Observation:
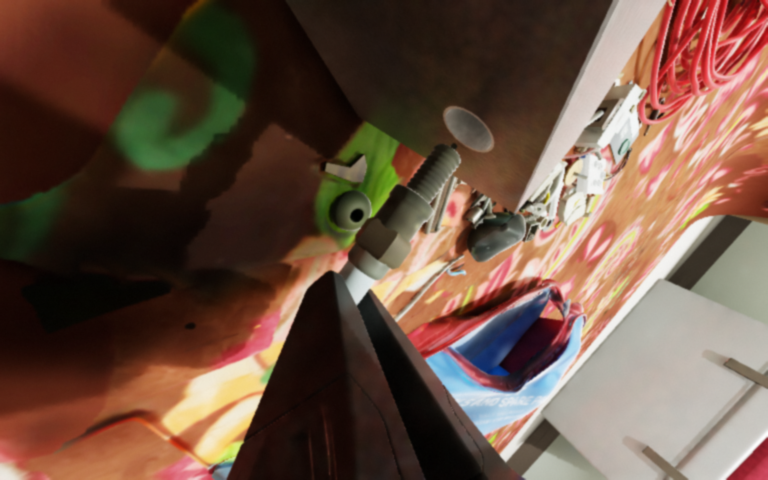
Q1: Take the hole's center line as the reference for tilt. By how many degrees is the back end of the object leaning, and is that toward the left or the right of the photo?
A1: 3.1°, toward the right.

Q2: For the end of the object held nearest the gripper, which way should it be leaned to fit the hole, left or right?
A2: left

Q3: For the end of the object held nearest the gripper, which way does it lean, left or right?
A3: right

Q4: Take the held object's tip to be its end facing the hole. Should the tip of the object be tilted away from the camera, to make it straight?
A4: No

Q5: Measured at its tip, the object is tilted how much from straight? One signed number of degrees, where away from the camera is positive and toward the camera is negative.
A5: +3.0°

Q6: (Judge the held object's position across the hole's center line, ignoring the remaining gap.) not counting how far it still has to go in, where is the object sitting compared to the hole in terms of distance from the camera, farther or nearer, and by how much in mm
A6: farther, 5.5 mm

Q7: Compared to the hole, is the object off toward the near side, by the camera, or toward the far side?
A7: Toward the far side, 5.5 mm.

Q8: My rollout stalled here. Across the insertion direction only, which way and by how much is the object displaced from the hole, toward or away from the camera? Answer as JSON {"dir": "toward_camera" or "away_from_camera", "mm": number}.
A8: {"dir": "away_from_camera", "mm": 5.5}
